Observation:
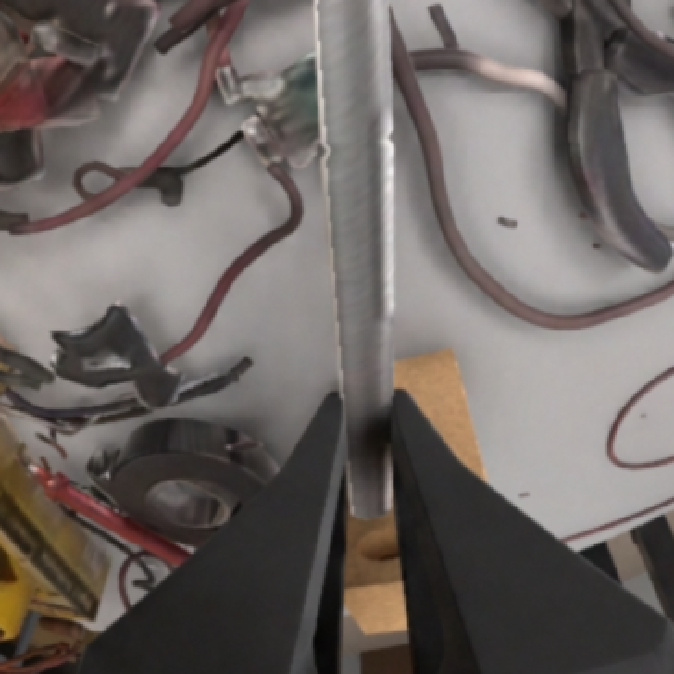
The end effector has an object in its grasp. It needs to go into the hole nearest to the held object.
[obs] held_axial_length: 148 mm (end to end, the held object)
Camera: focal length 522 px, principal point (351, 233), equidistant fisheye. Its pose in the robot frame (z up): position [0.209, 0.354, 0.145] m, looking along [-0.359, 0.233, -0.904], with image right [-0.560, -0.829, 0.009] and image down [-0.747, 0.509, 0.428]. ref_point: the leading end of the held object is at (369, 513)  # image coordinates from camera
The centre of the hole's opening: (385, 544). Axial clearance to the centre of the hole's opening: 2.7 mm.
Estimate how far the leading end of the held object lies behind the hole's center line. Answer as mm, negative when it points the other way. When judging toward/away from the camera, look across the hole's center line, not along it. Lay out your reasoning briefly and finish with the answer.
Leading end at (369, 513), hole at (385, 544)
Gap along the axis ≈ 2.7 mm
Pushed straight in, it lands at (371, 518)
Its miss has a component of 29.1 px away from the viewer
Scale that way ≈ 3.07 px/mm
Offset = 29.1 / 3.07 = 9.5 mm
Answer: 9.5
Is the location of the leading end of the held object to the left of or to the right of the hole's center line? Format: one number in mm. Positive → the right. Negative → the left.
-0.6
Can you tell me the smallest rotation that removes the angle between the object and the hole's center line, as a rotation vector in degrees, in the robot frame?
[2, 5, 11]
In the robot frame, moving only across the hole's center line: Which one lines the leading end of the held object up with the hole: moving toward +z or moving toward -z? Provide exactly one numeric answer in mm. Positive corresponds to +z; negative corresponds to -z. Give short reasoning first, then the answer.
Move to the right ≈ 0.6 mm, along [-0.33, -0.90, -0.27]
Move away from the viewer ≈ -9.5 mm, along [0.09, 0.26, -0.96]
z: 0.6 × -0.27 + -9.5 × -0.96 = 9.0 mm
Answer: 9.0
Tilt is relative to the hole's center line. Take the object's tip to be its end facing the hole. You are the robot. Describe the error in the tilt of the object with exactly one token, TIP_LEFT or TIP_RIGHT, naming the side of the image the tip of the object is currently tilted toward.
TIP_LEFT
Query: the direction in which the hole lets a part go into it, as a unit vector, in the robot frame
[-0.94, 0.35, 0.00]
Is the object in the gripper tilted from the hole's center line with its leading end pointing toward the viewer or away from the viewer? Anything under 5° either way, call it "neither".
away
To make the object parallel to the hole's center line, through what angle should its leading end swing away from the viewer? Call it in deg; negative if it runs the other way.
-8
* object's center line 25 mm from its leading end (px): (367, 461)
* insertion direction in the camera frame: [0.24, 0.88, 0.42]
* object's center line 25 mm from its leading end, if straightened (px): (346, 456)
